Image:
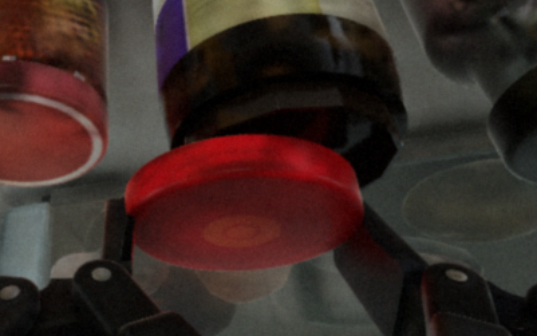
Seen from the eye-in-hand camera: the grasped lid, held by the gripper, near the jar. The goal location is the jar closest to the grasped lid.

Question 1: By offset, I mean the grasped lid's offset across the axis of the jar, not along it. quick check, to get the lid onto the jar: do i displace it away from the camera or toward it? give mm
toward the camera, 6.7 mm

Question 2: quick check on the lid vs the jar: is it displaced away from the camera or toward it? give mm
away from the camera, 6.7 mm

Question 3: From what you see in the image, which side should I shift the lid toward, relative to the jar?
The right
